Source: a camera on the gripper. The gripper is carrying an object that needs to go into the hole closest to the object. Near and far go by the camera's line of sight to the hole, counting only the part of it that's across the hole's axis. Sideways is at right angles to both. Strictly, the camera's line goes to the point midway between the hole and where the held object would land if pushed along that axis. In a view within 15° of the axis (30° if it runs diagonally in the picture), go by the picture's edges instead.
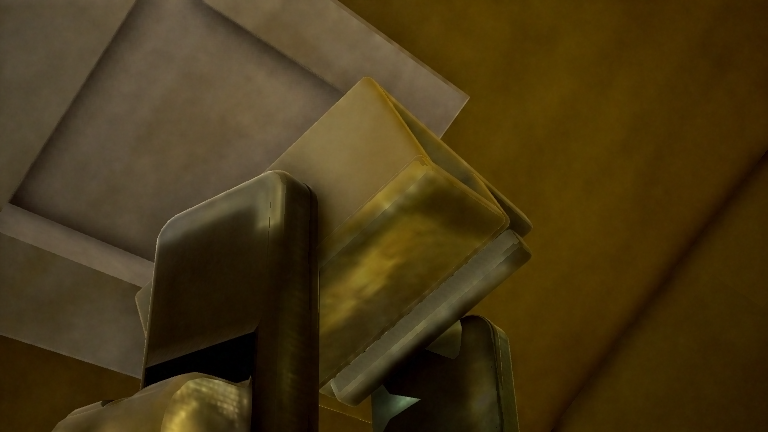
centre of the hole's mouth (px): [196, 166]
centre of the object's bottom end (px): [343, 250]
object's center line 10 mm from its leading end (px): [368, 299]
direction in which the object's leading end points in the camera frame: [-0.38, -0.63, 0.67]
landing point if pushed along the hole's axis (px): [285, 178]
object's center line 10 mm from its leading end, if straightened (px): [372, 286]
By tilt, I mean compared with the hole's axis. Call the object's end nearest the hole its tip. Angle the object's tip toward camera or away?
away
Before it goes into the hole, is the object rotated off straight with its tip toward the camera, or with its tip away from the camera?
It's rotated with its tip toward the camera.
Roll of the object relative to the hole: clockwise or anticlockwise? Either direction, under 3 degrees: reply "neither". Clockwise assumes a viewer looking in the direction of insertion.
clockwise
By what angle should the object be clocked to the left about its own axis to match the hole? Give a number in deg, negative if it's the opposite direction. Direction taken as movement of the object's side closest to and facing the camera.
7
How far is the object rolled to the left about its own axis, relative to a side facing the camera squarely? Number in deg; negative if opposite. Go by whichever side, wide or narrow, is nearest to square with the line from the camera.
21
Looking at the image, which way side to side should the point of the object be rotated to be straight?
Left
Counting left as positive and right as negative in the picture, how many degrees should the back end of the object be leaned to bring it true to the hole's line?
-7°
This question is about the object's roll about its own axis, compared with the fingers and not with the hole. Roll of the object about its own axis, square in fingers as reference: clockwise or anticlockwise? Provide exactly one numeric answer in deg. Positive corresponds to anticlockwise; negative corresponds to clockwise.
1
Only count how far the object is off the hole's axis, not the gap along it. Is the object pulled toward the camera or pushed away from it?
pushed
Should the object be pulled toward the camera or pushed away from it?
pulled
